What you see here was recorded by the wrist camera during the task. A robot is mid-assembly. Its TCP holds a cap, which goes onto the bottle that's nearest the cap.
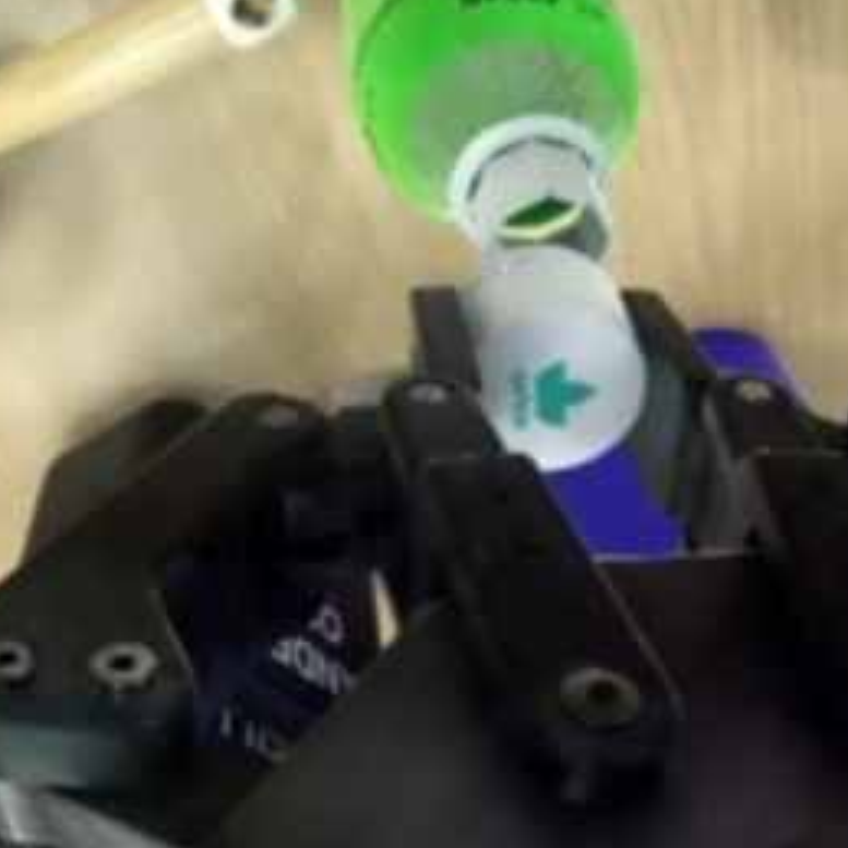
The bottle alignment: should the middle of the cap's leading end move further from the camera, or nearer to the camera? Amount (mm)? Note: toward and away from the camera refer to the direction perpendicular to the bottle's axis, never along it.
0.7 mm nearer
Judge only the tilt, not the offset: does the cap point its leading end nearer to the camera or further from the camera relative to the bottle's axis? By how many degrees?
9.5° further
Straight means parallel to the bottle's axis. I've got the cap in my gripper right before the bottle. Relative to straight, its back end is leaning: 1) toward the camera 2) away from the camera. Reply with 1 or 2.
1
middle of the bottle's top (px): (550, 247)
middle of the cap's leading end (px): (533, 324)
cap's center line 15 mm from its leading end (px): (547, 374)
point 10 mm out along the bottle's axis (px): (561, 281)
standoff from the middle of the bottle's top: 17.7 mm
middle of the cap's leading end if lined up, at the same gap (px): (570, 310)
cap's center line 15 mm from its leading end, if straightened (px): (549, 386)
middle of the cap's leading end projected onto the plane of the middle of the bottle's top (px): (516, 260)
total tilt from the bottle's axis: 9.5°
